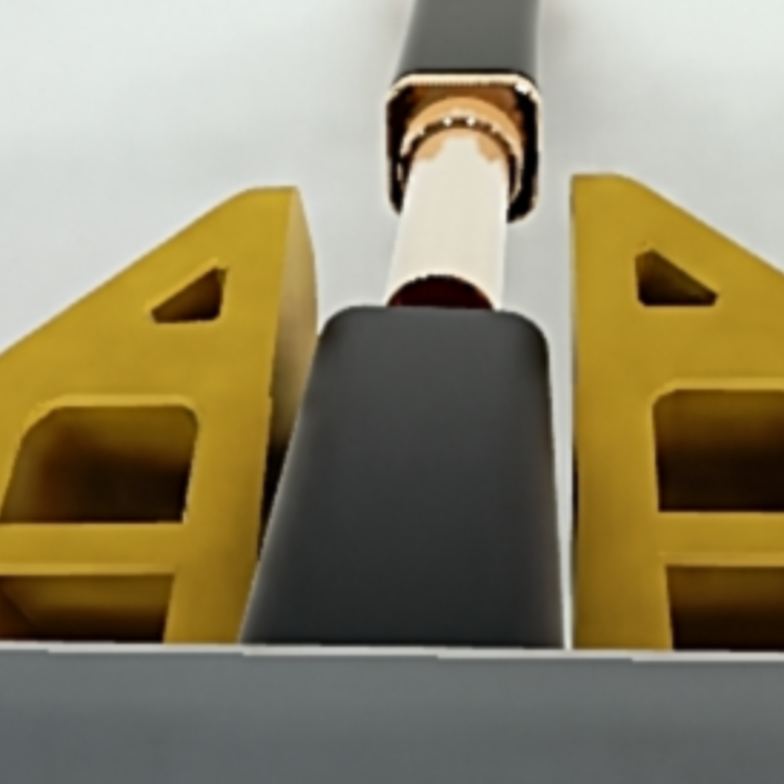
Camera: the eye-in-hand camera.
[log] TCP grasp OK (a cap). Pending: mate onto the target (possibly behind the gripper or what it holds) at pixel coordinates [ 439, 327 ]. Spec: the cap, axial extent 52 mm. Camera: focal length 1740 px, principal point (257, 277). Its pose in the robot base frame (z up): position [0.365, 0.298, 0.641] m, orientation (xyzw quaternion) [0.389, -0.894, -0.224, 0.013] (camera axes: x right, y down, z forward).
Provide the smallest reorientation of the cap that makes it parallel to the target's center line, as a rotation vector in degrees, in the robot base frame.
[-3, -2, 0]
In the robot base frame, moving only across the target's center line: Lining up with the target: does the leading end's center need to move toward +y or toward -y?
+y
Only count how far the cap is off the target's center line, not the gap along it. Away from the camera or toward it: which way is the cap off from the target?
toward
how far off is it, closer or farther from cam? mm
closer, 4.5 mm
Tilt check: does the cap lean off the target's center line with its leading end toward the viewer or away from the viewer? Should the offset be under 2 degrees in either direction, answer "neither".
Away
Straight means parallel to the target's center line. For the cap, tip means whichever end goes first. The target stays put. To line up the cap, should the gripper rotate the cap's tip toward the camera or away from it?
Rotate the tip 4° toward the camera.
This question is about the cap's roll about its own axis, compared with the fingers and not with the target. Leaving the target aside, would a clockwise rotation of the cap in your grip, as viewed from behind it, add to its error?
Yes
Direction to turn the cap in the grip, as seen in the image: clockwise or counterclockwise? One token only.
counterclockwise
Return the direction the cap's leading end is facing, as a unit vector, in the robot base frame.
[-0.04, 0.06, -1.00]
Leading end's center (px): (430, 413)
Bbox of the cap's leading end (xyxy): [316, 302, 551, 521]
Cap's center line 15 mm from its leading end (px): (419, 524)
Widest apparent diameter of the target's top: 121 px
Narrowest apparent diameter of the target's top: 107 px
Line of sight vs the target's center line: 26 degrees
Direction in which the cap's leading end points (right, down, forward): [0.13, -0.35, 0.93]
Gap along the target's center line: 21.9 mm
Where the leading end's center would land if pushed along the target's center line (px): (448, 274)
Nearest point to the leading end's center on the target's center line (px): (420, 472)
